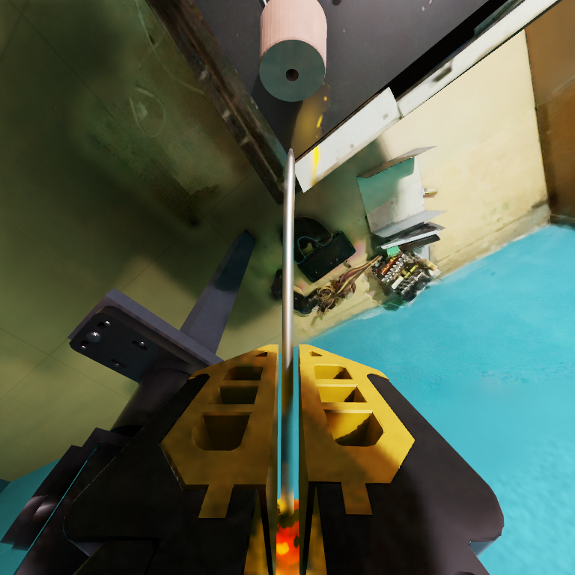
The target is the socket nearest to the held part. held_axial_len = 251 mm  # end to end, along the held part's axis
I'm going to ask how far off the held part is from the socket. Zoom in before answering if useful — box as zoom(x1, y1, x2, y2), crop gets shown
zoom(190, 20, 390, 220)
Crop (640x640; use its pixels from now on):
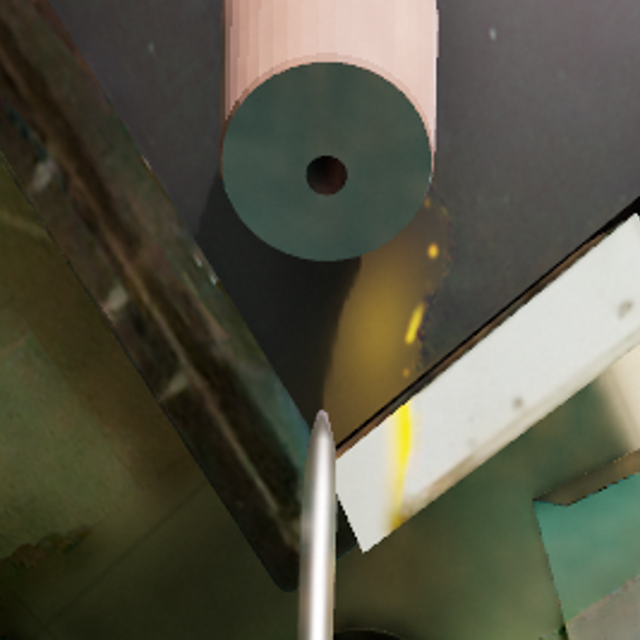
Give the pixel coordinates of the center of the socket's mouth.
(326, 176)
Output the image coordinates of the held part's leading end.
(321, 414)
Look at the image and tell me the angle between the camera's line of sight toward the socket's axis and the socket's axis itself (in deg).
48 deg
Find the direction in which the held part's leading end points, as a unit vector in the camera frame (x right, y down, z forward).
[0.01, -1.00, 0.10]
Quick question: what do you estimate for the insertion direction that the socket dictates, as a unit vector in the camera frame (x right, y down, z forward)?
[0.02, -1.00, -0.05]
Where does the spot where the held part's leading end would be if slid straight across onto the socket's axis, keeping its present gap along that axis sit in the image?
(322, 413)
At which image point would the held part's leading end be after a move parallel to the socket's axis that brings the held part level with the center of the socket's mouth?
(326, 176)
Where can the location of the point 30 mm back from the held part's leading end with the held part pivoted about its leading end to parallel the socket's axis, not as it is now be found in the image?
(318, 626)
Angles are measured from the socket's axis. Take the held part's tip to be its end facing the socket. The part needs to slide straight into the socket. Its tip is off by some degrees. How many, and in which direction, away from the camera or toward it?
8 degrees, away from the camera.
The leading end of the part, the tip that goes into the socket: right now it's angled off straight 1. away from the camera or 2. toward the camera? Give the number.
1
